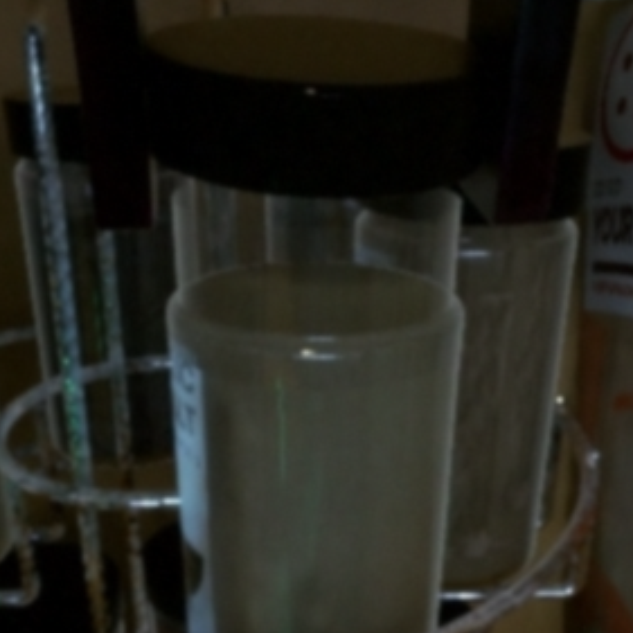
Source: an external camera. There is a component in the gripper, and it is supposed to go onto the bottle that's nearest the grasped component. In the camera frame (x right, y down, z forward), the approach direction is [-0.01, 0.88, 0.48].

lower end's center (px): [314, 144]
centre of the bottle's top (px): [315, 294]
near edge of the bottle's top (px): [315, 343]
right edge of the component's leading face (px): [481, 152]
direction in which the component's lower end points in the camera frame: [-0.05, 0.81, 0.58]
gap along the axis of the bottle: 20 mm
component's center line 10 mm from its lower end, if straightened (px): [314, 63]
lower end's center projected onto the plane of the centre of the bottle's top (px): [314, 293]
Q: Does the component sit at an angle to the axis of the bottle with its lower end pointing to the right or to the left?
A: left
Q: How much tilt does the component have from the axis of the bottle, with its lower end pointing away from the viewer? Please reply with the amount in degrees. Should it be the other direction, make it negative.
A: 7
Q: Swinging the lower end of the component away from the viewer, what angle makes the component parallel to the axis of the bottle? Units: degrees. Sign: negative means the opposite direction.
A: -7
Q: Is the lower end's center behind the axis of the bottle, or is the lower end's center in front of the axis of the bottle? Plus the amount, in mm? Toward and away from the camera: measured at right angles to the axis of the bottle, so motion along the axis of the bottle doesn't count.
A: 0 mm
